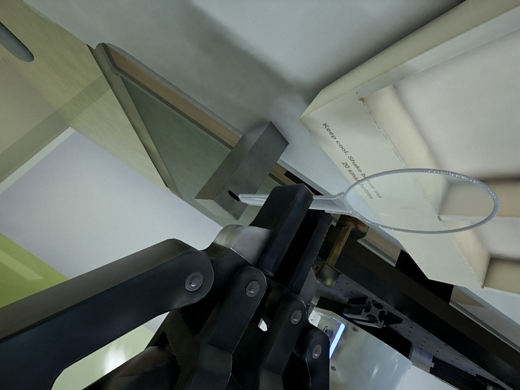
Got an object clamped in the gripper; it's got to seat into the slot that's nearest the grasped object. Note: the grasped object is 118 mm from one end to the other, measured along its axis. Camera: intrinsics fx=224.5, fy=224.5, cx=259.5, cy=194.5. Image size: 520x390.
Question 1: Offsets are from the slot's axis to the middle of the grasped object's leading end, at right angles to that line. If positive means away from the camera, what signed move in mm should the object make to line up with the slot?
+3.0 mm
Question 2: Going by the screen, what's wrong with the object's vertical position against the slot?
It's low
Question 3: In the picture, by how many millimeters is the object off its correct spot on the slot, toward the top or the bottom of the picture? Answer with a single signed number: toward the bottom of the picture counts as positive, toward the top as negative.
+2.4 mm
